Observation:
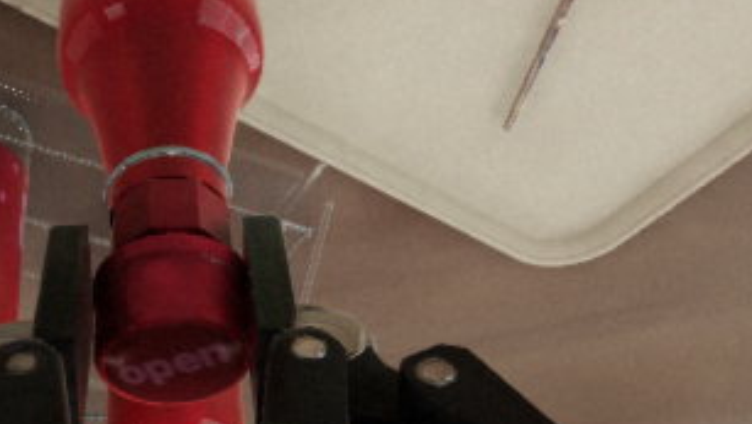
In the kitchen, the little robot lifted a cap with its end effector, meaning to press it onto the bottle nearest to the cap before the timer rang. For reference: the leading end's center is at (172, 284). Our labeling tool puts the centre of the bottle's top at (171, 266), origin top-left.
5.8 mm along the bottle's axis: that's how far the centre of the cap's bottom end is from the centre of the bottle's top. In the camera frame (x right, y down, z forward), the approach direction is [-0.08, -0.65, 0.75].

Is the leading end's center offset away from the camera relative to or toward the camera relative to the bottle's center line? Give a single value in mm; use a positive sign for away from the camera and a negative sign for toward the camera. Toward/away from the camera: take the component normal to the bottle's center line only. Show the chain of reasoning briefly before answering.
Leading end at (172, 284), bottle at (171, 266)
Gap along the axis ≈ 5.8 mm
Pushed straight on, it lands at (171, 260)
Its miss has a component of 5.9 px toward the camera
Scale that way ≈ 3.39 px/mm
Offset = 5.9 / 3.39 = 1.7 mm
So: -1.7
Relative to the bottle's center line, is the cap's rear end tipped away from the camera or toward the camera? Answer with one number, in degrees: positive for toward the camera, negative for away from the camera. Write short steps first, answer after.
If it were straight, the cap would be seen about 52° from end-on
It's seen about 53° from end-on
Its rear end leans 53 - 52 = 1° away from the camera, so its leading end points toward the camera
So: -1
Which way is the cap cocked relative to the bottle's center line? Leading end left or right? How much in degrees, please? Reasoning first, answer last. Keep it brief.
Leading end at (172, 284)
10 mm back along its center line: (173, 329)
If it were straight, that would be at (174, 329)
The difference has a component of 0.9 px left
At about 5.61 px/mm, that's 0.9 / 5.61 = 0.2 mm
Its rear end leans asin(0.2 / 10) = 1° that way, so its leading end points right
So: right, 1°
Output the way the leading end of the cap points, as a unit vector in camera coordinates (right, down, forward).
[-0.06, -0.67, 0.74]
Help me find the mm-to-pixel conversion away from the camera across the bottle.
3.4
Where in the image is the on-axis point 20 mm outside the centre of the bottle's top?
(176, 354)
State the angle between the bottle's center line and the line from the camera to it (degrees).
51°
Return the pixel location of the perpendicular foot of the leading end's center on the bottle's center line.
(172, 290)
